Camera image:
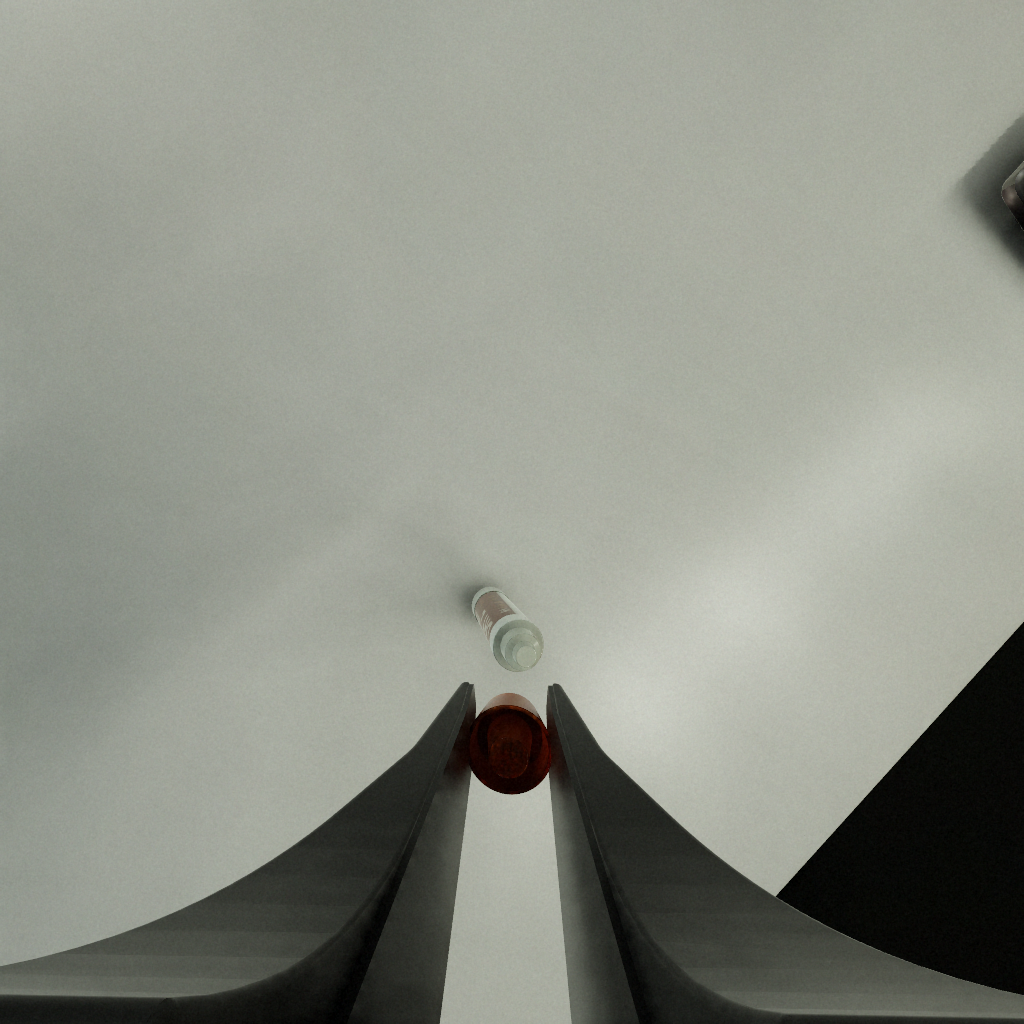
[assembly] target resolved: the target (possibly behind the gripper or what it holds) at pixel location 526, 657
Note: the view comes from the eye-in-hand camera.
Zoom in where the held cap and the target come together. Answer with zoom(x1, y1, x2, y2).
zoom(370, 590, 570, 790)
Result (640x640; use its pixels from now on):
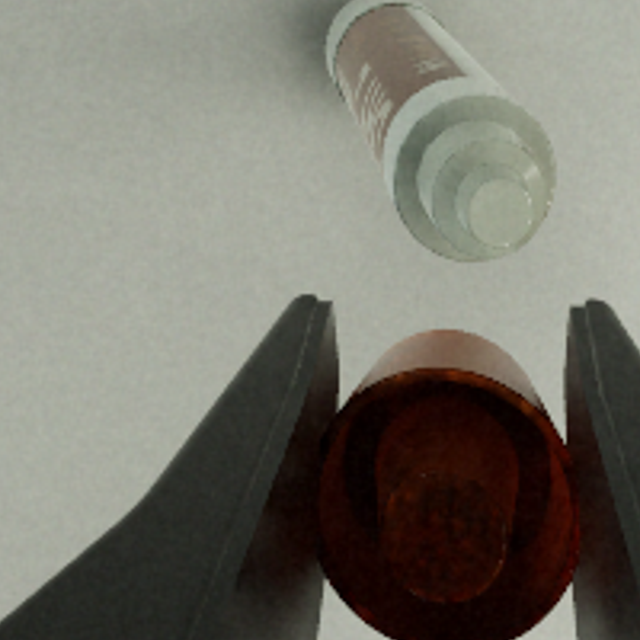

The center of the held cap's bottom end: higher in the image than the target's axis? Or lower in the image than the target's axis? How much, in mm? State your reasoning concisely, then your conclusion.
Leading end at [450, 423], target at [500, 214]
Gap along the axis ≈ 27.0 mm
Pushed straight on, it lands at [400, 323]
Its miss has a component of 103.8 px toward the bottom of the picture
Scale that way ≈ 10.77 px/mm
Offset = 103.8 / 10.77 = 9.6 mm
Answer: 9.6 mm lower

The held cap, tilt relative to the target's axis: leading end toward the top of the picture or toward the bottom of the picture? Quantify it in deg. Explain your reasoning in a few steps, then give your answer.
Leading end at [450, 423]
20 mm back along its center line: [429, 511]
If it were straight, that would be at [502, 525]
The difference has a component of 15.7 px toward the top of the picture
At about 14.91 px/mm, that's 15.7 / 14.91 = 1.1 mm
Its rear end leans asin(1.1 / 20) = 3° that way, so its leading end points toward the bottom of the picture
Answer: 3° down

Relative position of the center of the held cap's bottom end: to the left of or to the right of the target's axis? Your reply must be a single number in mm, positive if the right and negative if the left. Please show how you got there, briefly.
Leading end at [450, 423], target at [500, 214]
Gap along the axis ≈ 27.0 mm
Pushed straight on, it lands at [400, 323]
Its miss has a component of 100.7 px to the left
Scale that way ≈ 10.56 px/mm
Offset = 100.7 / 10.56 = 9.5 mm
Answer: -9.5

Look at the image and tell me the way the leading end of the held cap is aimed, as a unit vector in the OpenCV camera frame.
[0.07, 0.07, 1.00]
